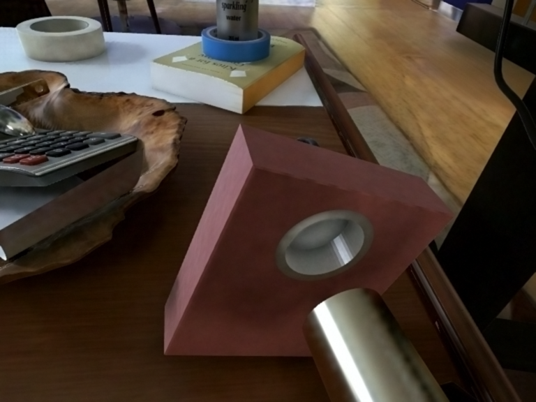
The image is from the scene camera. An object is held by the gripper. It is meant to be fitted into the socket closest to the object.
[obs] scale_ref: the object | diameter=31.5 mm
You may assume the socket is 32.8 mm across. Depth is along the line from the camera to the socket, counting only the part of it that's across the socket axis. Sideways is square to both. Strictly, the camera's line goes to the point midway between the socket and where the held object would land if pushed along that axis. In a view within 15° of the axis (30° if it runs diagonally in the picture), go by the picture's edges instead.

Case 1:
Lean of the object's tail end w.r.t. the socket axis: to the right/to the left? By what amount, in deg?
Right, 5 deg

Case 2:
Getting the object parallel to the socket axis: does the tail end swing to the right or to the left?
Left

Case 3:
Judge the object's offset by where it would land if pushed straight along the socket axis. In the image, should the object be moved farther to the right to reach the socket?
Yes

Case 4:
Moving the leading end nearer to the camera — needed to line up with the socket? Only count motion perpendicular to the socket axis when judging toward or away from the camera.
Yes

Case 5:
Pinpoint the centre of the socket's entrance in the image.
x=325, y=248

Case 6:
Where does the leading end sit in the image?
x=342, y=316

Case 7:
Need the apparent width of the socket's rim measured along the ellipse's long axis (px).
82 px

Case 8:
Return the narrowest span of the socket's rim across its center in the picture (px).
51 px

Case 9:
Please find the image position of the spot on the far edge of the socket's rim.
x=334, y=270

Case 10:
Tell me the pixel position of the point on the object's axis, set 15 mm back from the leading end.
x=362, y=354

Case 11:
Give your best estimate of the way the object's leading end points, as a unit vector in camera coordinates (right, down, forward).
[-0.29, -0.60, 0.74]

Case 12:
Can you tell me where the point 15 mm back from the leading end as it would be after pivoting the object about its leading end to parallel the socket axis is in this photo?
x=358, y=355

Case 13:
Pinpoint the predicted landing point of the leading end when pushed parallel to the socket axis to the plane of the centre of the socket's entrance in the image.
x=321, y=264
